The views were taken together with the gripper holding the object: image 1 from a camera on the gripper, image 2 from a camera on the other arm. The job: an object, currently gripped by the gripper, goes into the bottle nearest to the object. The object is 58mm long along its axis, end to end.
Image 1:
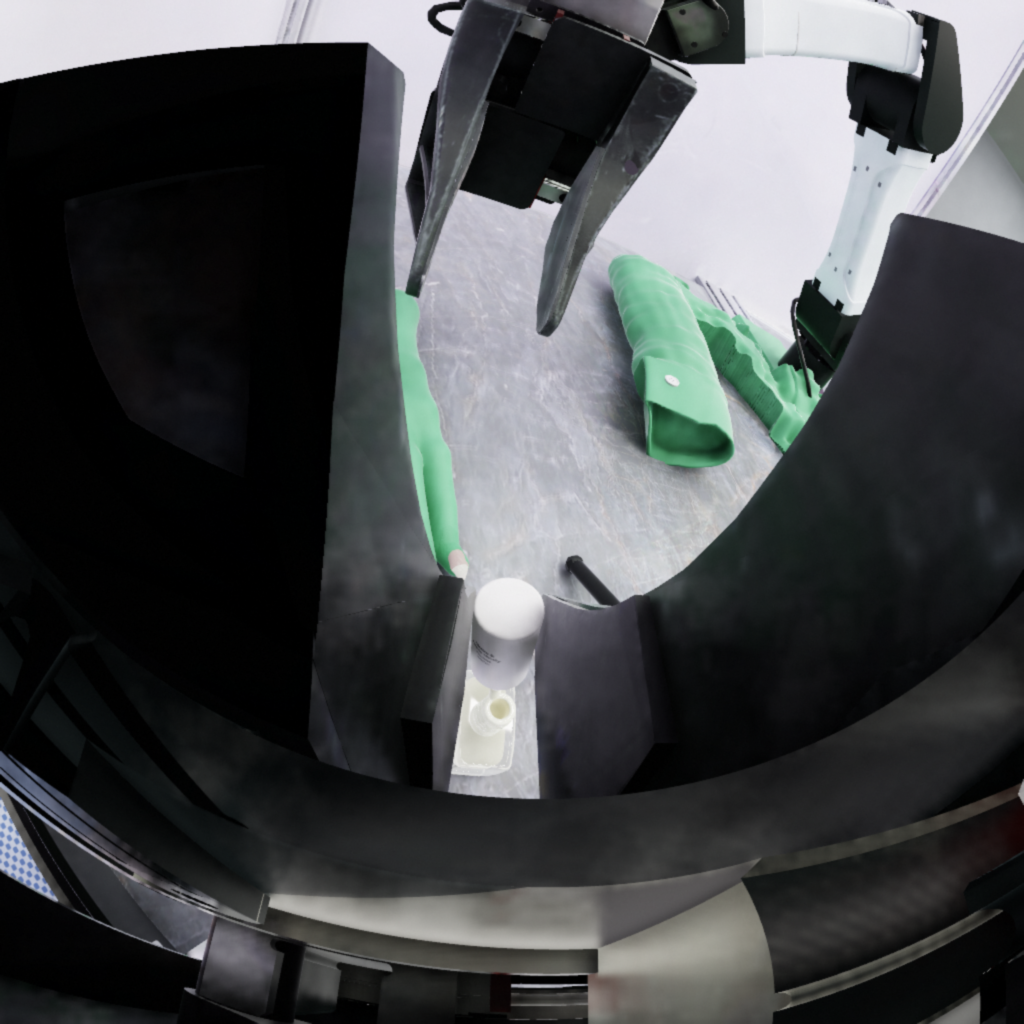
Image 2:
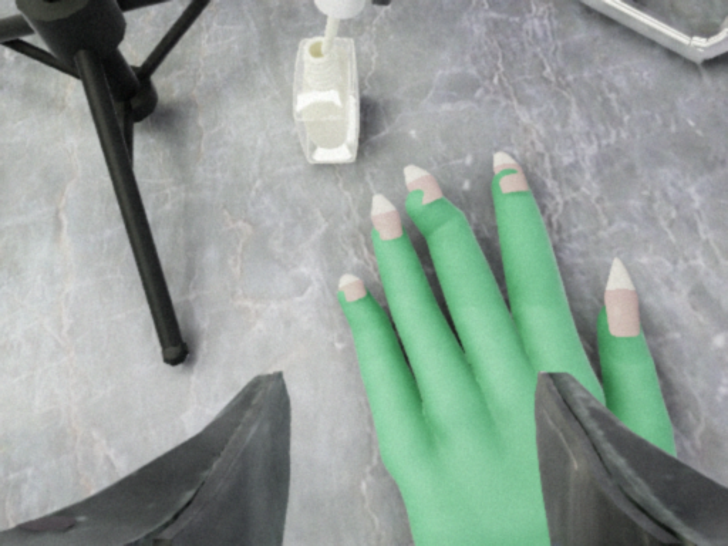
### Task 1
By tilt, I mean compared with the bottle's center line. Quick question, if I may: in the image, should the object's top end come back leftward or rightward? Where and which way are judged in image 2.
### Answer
It should come back 16° leftward.
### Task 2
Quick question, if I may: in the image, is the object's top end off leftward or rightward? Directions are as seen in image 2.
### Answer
It is off 16° rightward.
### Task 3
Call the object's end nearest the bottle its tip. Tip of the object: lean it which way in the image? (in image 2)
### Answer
Right
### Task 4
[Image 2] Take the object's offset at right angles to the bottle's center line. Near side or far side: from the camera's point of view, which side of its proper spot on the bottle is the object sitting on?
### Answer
Near side
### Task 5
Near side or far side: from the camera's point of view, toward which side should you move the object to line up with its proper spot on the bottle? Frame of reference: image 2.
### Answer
Far side
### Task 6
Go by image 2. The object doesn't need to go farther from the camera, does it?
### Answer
Yes, it does.
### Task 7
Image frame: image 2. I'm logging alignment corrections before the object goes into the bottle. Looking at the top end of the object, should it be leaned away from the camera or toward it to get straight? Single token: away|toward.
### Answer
away
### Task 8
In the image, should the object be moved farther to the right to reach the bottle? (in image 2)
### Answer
No
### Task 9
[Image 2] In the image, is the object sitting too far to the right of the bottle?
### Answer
Yes
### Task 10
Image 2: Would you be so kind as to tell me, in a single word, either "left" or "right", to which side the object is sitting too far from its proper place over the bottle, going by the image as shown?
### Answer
right
